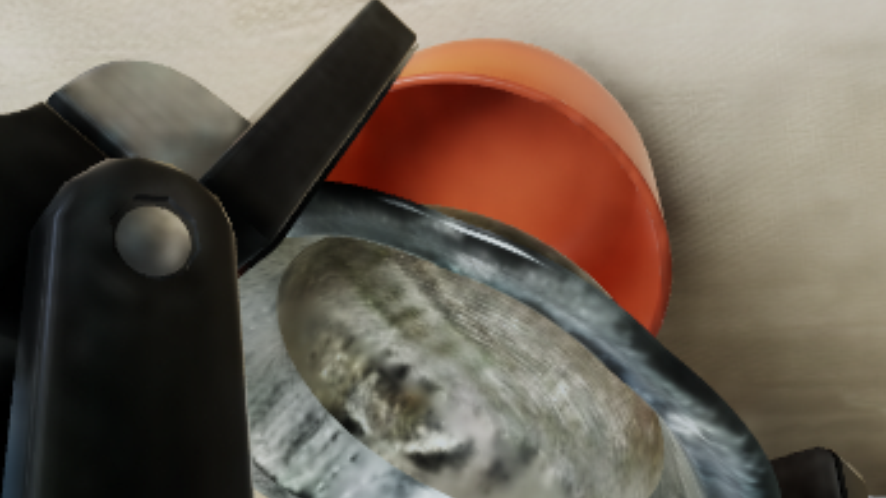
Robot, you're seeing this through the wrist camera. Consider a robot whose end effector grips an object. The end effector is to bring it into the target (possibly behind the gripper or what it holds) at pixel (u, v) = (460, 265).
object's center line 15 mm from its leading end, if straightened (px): (471, 369)
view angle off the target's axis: 35 degrees
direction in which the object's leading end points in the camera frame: [0.41, -0.51, 0.75]
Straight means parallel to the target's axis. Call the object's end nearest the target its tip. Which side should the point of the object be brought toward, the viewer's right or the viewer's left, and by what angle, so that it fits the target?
The viewer's left, 8°
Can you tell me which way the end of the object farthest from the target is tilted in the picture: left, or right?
Left
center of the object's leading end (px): (488, 307)
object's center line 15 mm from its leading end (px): (453, 381)
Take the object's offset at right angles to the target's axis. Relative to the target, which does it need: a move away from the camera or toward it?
away
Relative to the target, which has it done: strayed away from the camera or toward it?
toward
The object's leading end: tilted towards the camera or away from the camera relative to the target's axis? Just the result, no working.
towards
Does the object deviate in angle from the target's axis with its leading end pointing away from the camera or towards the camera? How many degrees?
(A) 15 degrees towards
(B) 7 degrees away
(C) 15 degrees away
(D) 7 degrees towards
A
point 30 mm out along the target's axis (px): (420, 376)
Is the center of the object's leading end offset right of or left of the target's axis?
right
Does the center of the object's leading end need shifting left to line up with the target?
yes
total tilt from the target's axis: 17 degrees
